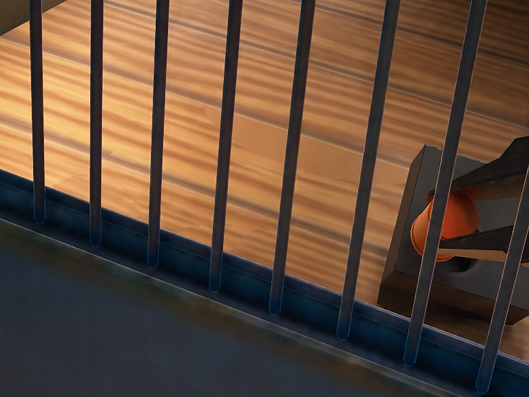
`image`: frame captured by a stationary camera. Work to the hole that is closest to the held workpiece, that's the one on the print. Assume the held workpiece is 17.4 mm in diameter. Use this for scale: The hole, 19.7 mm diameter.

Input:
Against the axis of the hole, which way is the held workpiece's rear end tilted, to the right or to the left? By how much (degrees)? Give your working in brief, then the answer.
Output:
Leading end at (436, 236)
20 mm back along its center line: (451, 219)
If it were straight, that would be at (452, 219)
The difference has a component of 1.6 px to the left
At about 3.13 px/mm, that's 1.6 / 3.13 = 0.5 mm
Its rear end leans asin(0.5 / 20) = 1° that way, so its leading end points to the right
Answer: left, 1 degree

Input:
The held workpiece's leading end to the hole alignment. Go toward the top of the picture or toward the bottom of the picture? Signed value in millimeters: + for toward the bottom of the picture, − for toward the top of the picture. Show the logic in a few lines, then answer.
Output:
Leading end at (436, 236), hole at (454, 243)
Gap along the axis ≈ 5.3 mm
Pushed straight in, it lands at (432, 240)
Its miss has a component of 2.6 px toward the top of the picture
Scale that way ≈ 2.9 px/mm
Offset = 2.6 / 2.9 = 0.9 mm
Answer: 0.9
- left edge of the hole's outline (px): (425, 242)
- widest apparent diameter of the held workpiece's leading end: 54 px
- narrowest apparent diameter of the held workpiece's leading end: 49 px
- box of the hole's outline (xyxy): [425, 215, 483, 272]
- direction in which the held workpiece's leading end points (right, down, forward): [-0.08, 0.30, 0.95]
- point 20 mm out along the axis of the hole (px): (471, 227)
